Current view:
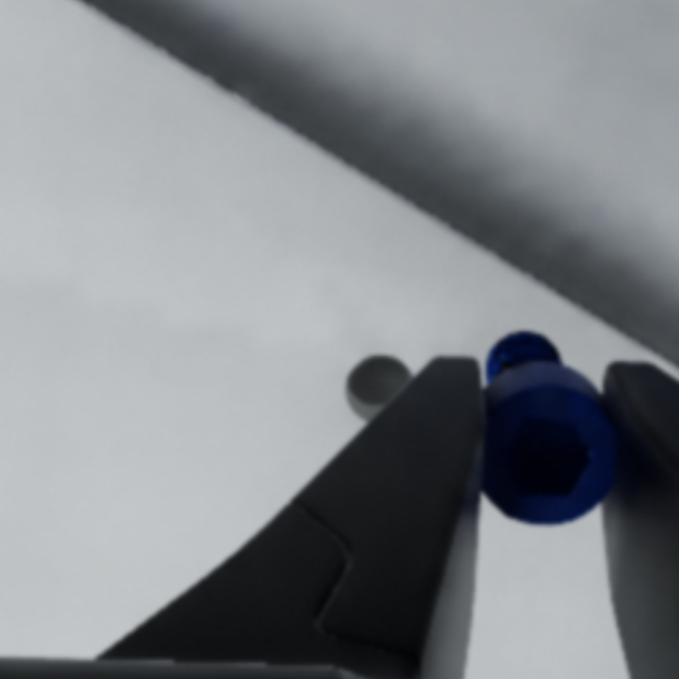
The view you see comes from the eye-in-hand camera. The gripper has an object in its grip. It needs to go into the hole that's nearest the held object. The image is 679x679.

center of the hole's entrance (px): [381, 389]
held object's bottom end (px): [522, 366]
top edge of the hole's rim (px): [381, 355]
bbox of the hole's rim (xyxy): [347, 355, 415, 423]
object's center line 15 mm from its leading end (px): [534, 409]
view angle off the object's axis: 16°
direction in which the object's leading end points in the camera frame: [0.01, -0.22, 0.98]
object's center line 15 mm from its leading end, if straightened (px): [548, 387]
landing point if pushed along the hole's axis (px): [484, 334]
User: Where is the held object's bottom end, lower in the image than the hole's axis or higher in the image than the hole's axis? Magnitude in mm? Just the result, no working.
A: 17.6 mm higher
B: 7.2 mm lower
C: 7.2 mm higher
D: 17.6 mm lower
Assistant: C
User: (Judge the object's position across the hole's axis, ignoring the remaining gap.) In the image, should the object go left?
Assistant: Yes
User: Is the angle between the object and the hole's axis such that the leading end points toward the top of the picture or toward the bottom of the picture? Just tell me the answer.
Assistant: up
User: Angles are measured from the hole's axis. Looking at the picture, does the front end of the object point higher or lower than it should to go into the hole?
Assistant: higher
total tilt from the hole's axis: 9°
